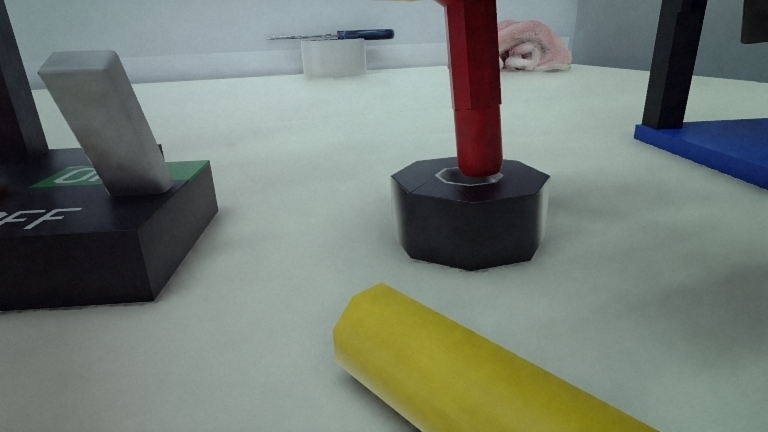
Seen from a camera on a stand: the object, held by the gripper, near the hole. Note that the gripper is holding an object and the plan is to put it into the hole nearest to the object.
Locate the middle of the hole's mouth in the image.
[468, 175]
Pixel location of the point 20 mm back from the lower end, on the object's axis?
[476, 103]
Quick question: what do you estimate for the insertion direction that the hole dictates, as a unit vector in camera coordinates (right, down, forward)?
[0.03, 0.93, 0.37]
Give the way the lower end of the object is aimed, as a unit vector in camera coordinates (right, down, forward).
[0.12, 0.96, 0.27]
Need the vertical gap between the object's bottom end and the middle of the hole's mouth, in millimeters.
1.5
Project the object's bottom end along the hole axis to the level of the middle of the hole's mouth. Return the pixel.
[480, 178]
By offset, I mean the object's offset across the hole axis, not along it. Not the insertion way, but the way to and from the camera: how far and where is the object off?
3.0 mm too close to the camera
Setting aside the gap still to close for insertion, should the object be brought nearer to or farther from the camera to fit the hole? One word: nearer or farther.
farther
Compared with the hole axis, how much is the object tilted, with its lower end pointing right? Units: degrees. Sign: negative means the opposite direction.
6
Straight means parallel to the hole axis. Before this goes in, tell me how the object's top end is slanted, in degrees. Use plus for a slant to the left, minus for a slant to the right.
+6°
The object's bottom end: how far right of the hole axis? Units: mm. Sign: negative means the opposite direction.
3.5
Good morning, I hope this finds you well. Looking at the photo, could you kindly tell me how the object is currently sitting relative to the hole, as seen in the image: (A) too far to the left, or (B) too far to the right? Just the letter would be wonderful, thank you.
B
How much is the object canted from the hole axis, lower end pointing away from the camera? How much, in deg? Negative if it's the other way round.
-5
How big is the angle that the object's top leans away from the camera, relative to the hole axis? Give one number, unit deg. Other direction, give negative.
5
